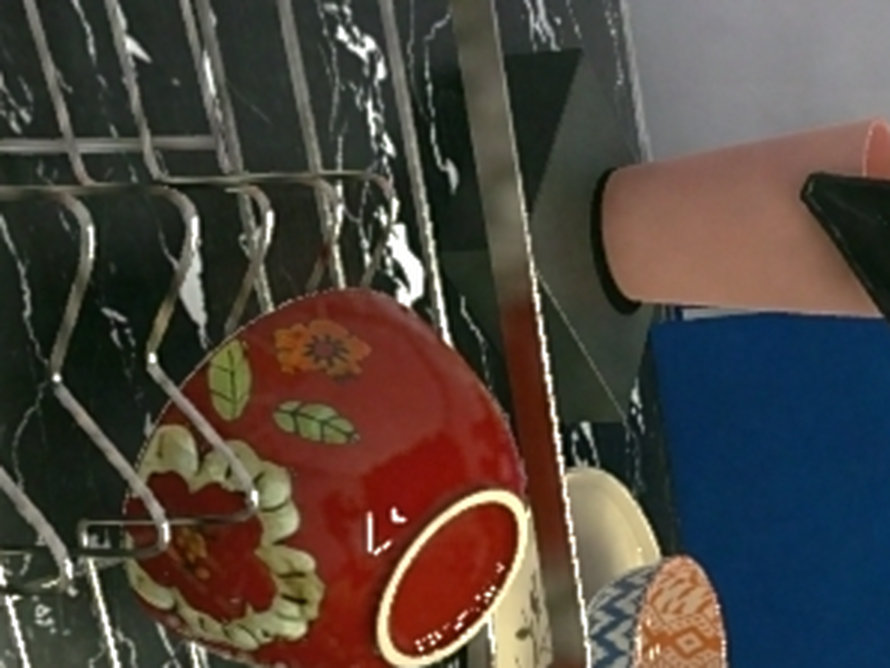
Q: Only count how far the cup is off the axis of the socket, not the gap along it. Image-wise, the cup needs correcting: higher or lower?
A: Lower
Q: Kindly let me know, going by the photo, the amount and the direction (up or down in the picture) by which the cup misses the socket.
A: Up, 3.4 mm
